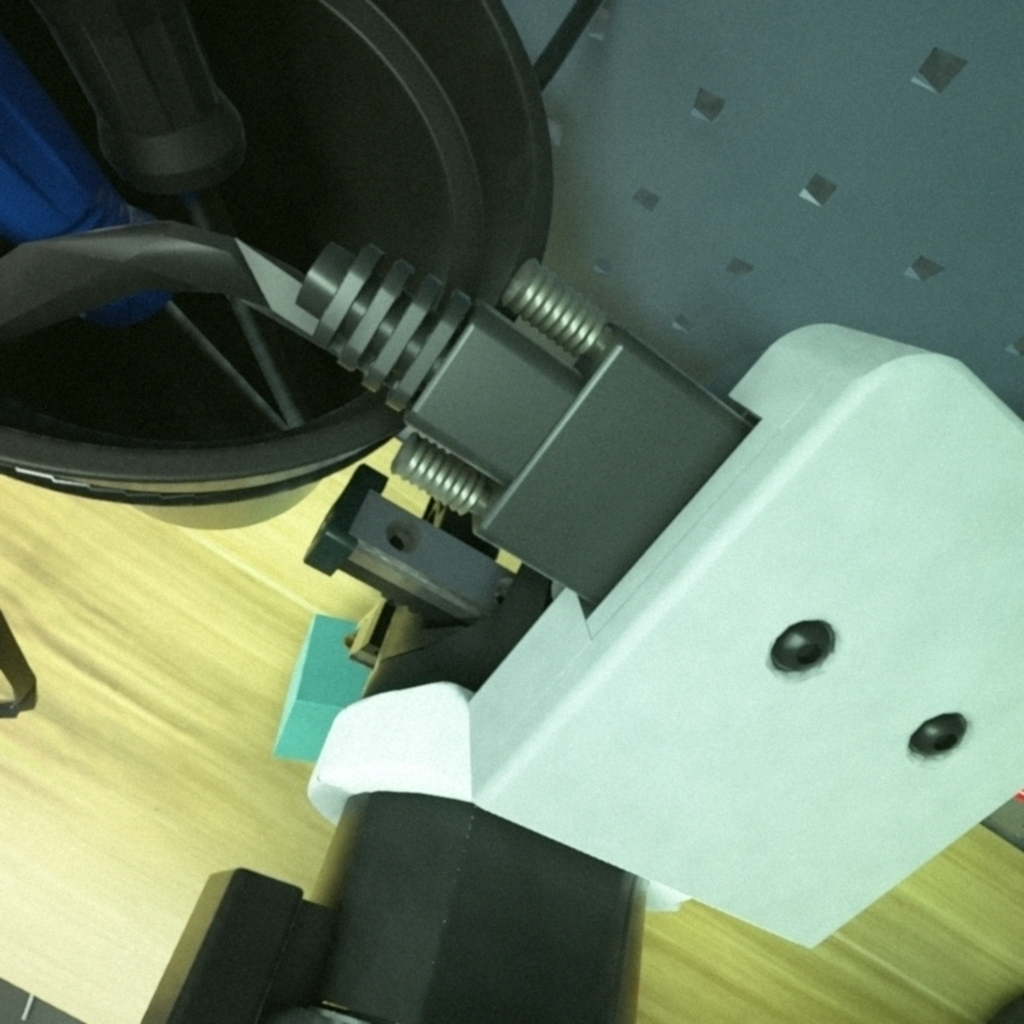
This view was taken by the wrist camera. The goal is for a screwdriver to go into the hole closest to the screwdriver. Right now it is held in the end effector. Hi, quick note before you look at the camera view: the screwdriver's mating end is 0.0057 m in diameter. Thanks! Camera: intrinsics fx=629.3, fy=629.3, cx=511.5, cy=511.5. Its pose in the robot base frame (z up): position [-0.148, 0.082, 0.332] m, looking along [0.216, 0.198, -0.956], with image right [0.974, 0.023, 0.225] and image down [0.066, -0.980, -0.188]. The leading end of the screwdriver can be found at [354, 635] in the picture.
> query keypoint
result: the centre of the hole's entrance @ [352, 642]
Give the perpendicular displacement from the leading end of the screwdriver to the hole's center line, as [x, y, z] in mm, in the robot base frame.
[0.2, -0.5, 0.3]

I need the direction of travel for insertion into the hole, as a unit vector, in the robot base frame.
[-0.21, -0.52, -0.82]

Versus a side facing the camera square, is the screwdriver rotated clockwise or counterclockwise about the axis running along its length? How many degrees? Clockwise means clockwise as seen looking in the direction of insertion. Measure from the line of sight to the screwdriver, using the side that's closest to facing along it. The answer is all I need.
counterclockwise, 25°
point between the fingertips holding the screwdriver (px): [589, 399]
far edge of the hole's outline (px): [355, 635]
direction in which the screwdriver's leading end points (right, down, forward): [-0.58, 0.51, 0.64]
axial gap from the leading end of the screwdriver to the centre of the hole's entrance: 4.0 mm
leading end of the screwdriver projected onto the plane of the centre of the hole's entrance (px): [352, 640]
